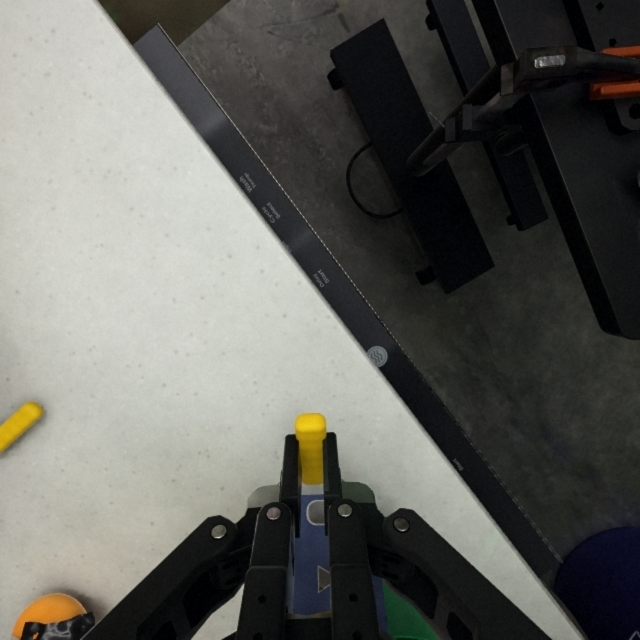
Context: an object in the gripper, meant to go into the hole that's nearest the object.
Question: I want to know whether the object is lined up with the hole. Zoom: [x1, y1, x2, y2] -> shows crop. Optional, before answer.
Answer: [240, 400, 400, 560]
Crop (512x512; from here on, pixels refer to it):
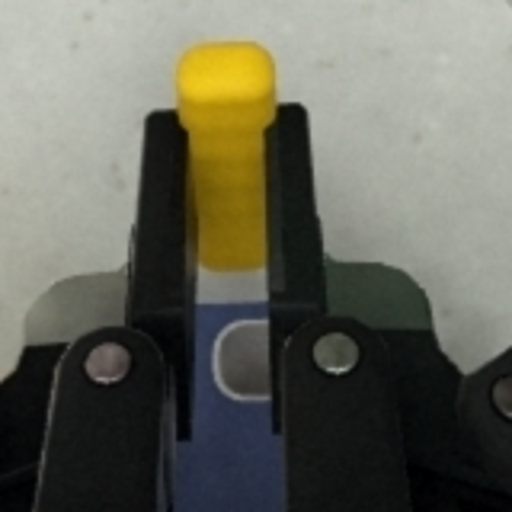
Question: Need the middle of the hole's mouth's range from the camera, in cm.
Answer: 24.7 cm
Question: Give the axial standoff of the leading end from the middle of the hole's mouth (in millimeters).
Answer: 43 mm
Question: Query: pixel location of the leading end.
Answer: (235, 252)
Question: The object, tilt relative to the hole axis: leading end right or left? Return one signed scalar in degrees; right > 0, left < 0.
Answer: 0
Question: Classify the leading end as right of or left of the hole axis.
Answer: left
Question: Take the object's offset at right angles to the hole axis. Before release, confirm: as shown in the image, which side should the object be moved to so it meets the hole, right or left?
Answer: Right
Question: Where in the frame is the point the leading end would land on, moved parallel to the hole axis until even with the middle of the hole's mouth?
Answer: (241, 382)
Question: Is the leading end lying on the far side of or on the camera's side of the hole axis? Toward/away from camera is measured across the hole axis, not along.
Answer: camera's side
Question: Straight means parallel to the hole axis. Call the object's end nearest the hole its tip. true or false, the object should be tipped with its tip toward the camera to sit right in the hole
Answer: false
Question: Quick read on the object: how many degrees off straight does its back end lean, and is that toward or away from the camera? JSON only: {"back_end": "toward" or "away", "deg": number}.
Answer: {"back_end": "away", "deg": 2}
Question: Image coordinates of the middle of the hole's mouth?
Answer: (265, 358)
